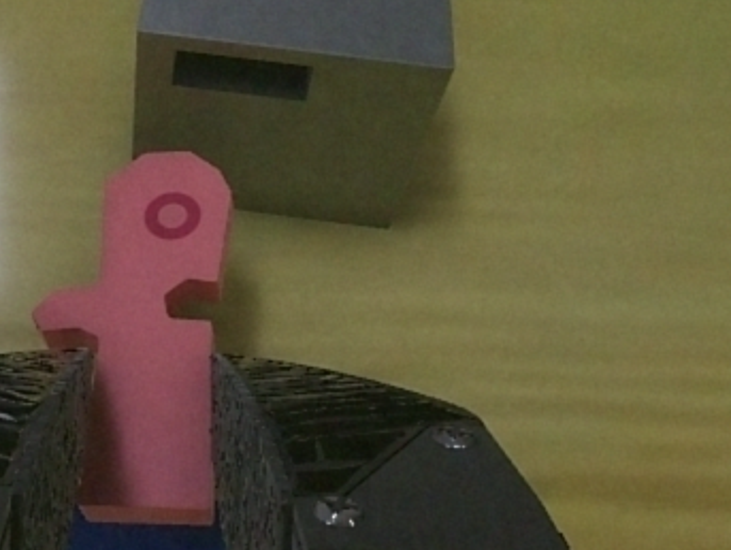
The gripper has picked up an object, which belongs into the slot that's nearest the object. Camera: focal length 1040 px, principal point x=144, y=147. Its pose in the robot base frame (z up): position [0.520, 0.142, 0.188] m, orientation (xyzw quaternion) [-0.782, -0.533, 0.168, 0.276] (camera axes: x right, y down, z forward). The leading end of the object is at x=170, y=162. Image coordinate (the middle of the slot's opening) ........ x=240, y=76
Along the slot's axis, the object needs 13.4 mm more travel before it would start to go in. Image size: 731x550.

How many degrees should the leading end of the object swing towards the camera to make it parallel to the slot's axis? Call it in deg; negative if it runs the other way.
0

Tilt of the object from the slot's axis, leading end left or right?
Left

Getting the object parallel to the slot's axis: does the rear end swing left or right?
Left

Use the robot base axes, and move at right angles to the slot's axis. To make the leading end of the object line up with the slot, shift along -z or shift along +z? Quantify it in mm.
11.4 mm +z

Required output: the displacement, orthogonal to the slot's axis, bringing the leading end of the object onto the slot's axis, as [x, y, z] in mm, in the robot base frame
[5.4, 9.5, 11.4]

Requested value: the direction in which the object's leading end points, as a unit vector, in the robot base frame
[-0.90, 0.44, 0.01]

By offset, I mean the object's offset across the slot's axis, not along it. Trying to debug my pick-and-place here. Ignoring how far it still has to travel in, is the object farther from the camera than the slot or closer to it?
Farther

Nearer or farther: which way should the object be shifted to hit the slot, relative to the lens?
Nearer

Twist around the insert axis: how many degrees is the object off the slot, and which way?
9°, counterclockwise

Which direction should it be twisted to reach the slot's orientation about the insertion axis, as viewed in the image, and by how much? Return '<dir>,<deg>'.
clockwise,9

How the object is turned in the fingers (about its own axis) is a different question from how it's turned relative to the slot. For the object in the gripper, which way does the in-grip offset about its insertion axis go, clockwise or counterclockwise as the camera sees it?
counterclockwise

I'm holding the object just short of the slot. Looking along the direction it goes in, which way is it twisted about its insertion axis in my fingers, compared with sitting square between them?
Counterclockwise

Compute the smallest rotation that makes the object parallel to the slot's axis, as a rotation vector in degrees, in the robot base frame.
[0, 0, -3]

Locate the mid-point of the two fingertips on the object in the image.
x=150, y=382

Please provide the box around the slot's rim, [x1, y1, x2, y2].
[171, 49, 314, 101]

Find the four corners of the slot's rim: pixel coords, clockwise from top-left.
x=174, y=49, x=314, y=66, x=305, y=101, x=171, y=85

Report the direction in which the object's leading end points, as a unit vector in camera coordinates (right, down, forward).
[0.07, -0.79, 0.60]

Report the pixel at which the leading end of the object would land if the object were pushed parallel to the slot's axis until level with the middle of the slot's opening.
x=178, y=108
